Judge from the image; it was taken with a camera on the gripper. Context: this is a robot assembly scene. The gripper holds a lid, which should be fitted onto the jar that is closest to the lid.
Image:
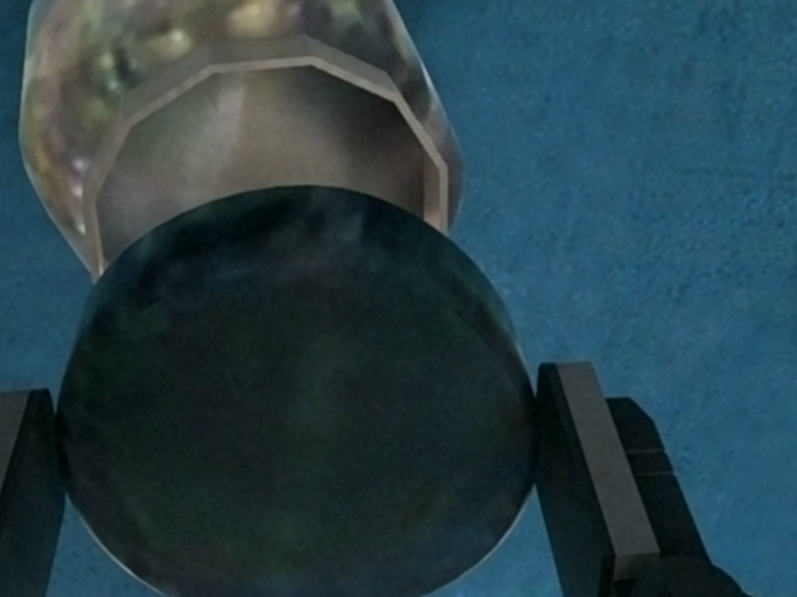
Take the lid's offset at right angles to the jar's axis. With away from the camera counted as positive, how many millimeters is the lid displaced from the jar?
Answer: 9 mm
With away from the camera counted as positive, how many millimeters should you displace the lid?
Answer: -9 mm
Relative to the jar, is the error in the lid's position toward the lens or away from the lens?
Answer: Away from the lens
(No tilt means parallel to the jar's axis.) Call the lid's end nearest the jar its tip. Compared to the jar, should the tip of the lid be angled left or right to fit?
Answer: Left.
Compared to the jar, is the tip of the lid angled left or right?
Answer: Right.
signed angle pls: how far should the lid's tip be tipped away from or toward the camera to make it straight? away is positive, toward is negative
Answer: +2°
